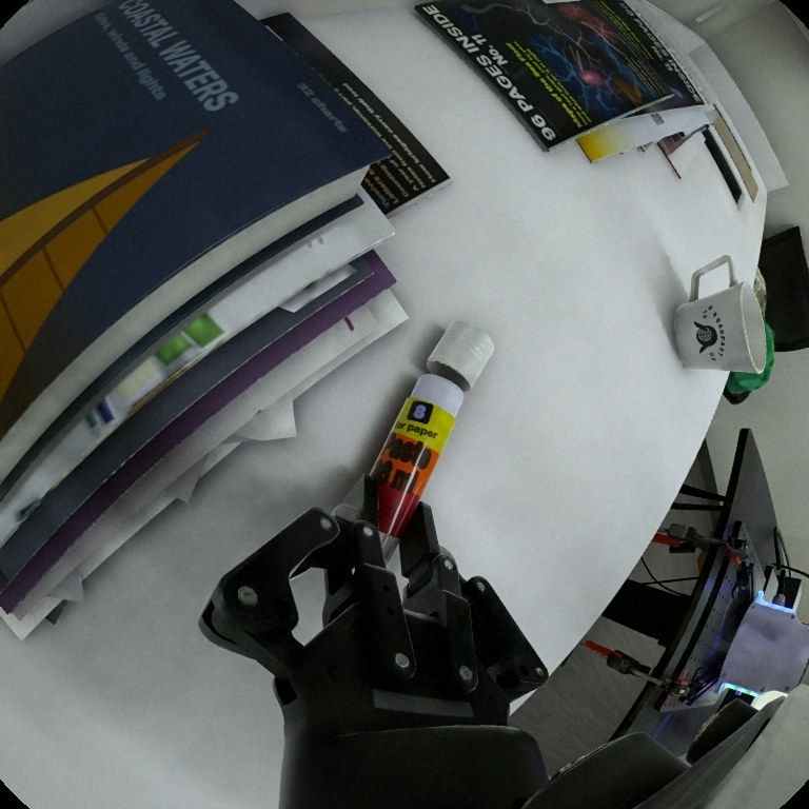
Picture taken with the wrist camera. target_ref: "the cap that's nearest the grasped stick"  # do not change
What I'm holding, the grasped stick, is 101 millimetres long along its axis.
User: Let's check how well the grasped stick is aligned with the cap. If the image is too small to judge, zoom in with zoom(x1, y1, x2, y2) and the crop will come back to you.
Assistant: zoom(290, 300, 530, 540)
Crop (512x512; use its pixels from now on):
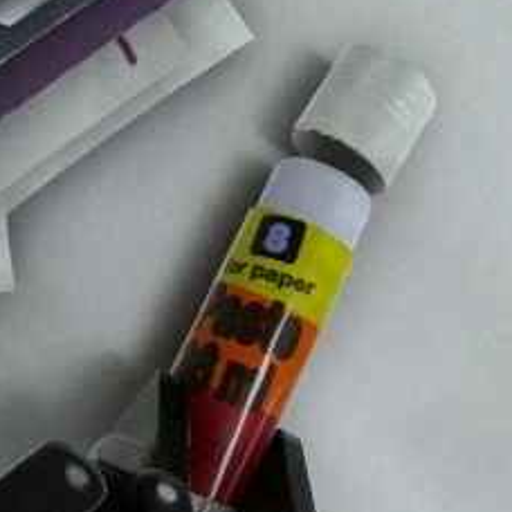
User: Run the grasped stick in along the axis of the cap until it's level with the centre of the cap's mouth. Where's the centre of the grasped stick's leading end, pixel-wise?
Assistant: (337, 164)
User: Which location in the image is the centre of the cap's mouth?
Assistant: (337, 163)
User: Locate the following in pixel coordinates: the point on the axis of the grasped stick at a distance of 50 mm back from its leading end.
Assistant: (243, 357)
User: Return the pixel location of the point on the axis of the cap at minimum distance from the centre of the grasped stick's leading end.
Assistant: (326, 179)
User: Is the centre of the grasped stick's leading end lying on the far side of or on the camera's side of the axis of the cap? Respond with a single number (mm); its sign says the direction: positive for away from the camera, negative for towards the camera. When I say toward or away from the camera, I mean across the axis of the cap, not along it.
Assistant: 0.4
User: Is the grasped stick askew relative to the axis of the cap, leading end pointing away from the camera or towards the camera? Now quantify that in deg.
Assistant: towards, 1 degree
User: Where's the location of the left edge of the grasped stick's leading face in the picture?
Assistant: (284, 159)
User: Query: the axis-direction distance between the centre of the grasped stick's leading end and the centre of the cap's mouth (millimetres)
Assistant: 5.3 mm
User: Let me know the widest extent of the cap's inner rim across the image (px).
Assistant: 104 px
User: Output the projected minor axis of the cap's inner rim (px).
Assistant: 37 px
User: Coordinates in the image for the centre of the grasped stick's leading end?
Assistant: (327, 180)
